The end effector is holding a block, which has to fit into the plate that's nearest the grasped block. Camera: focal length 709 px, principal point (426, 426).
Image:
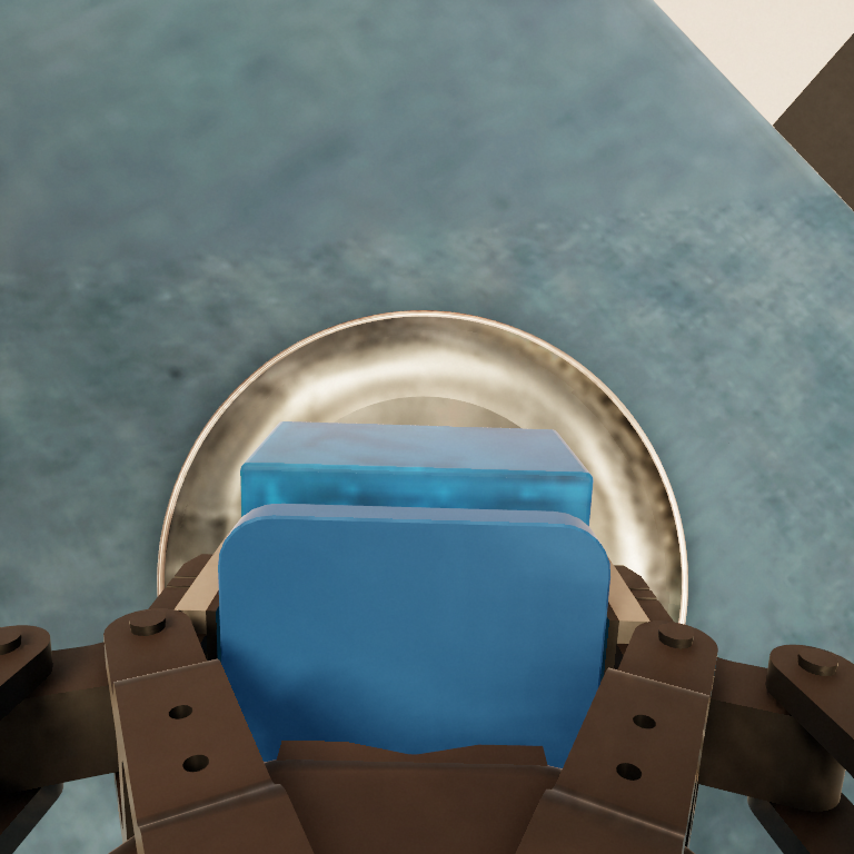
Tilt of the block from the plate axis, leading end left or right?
Right

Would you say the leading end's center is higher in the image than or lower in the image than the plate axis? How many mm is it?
Higher, 0.5 mm

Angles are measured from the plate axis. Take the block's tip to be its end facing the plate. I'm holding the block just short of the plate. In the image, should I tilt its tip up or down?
Down

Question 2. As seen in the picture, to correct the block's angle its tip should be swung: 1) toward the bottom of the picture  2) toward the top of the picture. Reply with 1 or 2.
1
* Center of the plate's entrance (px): (430, 560)
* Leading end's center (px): (414, 555)
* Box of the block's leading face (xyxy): [277, 419, 558, 678]
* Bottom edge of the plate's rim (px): (431, 847)
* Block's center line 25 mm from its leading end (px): (413, 605)
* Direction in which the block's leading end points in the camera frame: [-0.01, -0.23, 0.97]
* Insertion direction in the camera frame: [-0.08, 0.22, 0.97]

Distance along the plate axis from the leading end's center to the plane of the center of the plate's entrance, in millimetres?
Hard to tell when looking along the axis: about 1 to 20 mm. A look from the side would settle it.
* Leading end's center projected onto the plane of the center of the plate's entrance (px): (409, 557)
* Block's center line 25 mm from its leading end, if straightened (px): (422, 549)
